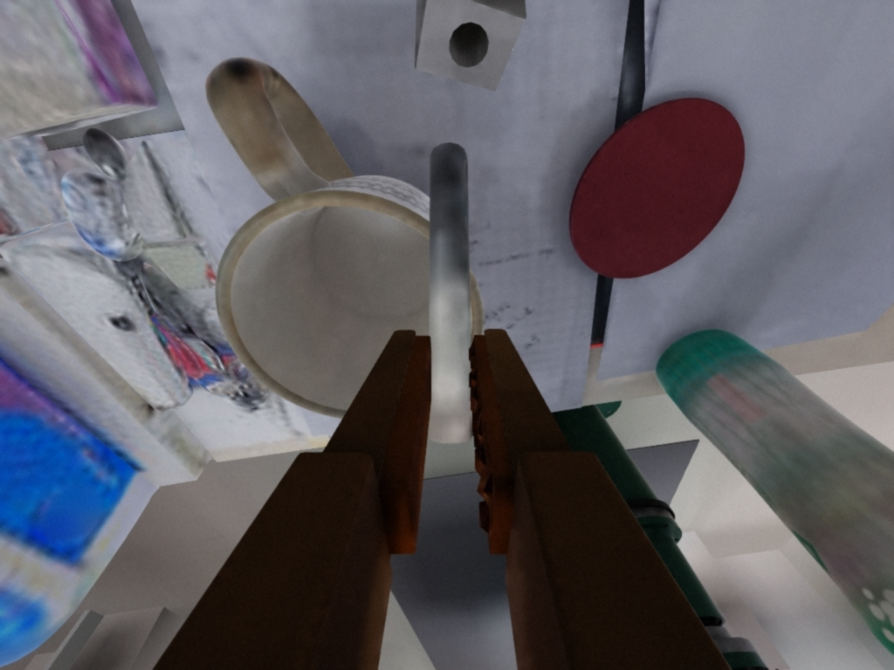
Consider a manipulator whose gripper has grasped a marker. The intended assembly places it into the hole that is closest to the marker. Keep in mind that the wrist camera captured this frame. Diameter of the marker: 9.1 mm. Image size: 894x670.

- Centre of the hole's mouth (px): (468, 46)
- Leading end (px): (448, 154)
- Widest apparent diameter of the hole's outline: 46 px
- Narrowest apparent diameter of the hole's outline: 39 px
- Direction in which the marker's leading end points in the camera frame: [0.00, -0.99, 0.16]
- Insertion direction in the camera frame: [0.00, -0.97, 0.23]
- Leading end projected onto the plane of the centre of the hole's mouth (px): (448, 58)
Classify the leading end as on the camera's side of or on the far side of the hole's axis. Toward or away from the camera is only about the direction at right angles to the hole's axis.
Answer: Far side
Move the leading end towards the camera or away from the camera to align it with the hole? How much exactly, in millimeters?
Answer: 2.5 mm towards
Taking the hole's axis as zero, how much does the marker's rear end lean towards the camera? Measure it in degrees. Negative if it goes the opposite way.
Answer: -4.4
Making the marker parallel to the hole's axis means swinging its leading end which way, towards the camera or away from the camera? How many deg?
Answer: 4.4° away
